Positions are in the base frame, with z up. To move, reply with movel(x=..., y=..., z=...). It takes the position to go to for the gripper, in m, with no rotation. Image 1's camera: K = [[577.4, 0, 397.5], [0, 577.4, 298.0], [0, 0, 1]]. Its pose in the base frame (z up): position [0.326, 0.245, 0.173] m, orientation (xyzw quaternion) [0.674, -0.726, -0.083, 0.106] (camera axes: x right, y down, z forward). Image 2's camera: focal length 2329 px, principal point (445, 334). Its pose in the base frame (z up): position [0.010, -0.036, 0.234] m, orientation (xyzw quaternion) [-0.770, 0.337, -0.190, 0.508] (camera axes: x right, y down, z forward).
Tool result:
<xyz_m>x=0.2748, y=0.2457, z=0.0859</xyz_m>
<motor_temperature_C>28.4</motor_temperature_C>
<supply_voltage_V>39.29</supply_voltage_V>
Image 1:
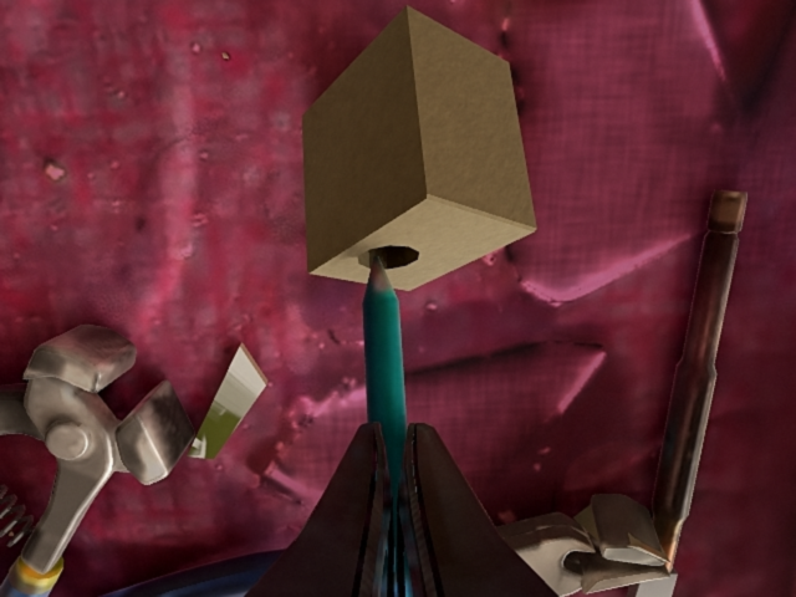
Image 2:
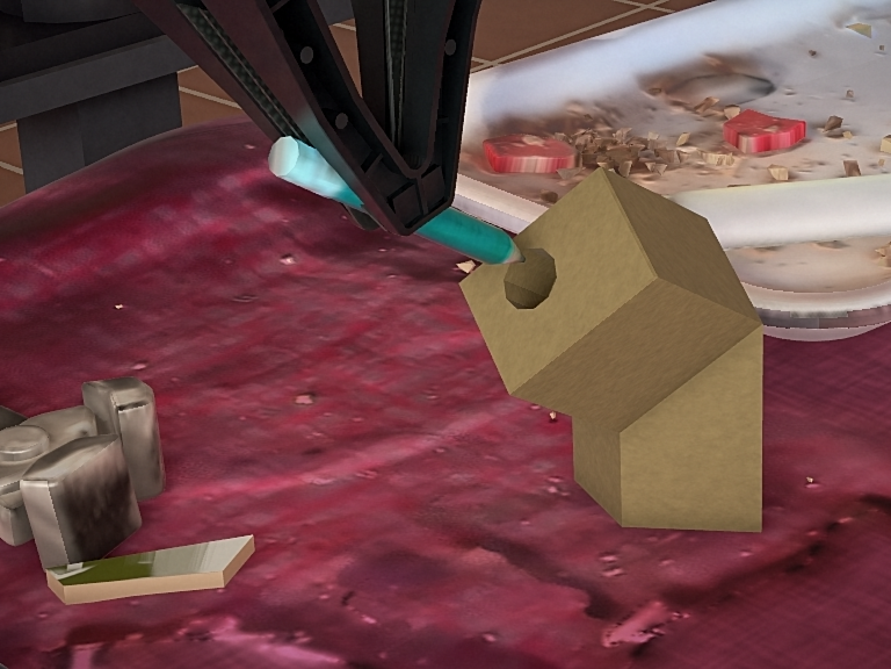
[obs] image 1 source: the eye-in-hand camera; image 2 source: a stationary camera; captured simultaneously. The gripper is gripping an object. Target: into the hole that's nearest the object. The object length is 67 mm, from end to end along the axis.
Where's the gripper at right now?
x=0.2748, y=0.2457, z=0.0859
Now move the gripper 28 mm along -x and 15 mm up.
movel(x=0.2468, y=0.2457, z=0.1009)
